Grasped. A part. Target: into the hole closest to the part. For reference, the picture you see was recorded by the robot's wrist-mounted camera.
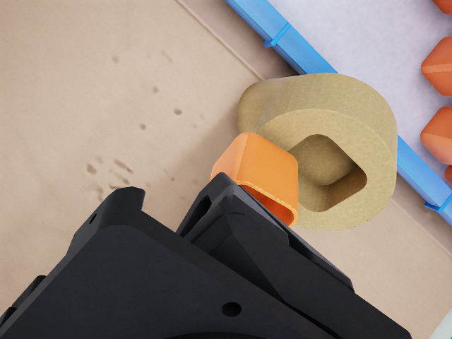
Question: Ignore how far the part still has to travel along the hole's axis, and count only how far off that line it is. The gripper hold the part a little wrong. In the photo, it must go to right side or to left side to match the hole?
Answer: Right side
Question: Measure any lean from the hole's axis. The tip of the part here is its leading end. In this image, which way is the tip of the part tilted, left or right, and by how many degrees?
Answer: Left, 9.5 degrees
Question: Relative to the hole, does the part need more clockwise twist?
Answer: Yes.
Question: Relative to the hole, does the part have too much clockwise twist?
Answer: No.
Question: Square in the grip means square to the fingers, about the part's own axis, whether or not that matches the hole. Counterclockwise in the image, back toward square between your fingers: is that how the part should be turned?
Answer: No
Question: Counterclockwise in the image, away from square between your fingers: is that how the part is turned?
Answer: Yes
